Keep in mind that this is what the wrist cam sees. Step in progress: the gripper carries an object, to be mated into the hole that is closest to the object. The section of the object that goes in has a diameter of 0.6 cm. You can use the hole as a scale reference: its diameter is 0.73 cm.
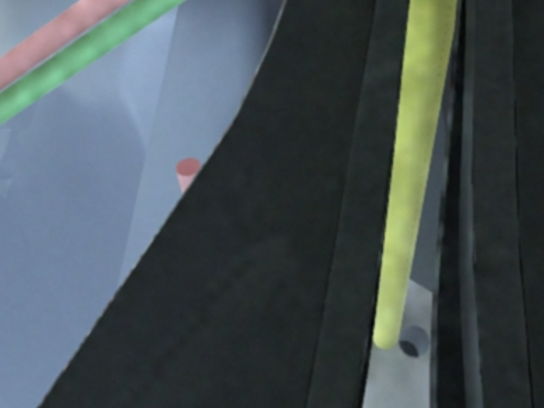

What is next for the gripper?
Swing the object's tail end 7° right, pivoting on its leading end. Move the object 6.9 mm right and 0.7 mm down in the image. Then push it straight in.
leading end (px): (385, 336)
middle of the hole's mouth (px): (414, 341)
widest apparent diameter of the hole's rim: 32 px
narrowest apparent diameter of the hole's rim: 30 px
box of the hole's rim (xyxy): [398, 325, 430, 357]
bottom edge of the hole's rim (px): (414, 357)
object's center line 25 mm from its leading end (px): (388, 313)
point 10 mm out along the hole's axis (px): (421, 332)
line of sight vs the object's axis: 11°

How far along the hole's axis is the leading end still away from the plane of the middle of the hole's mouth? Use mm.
Can't tell exactly from nearly end-on: about 0 to 28 mm. A side view would settle it.
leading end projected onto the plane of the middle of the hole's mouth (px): (384, 338)
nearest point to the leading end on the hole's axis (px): (415, 339)
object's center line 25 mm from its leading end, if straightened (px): (402, 311)
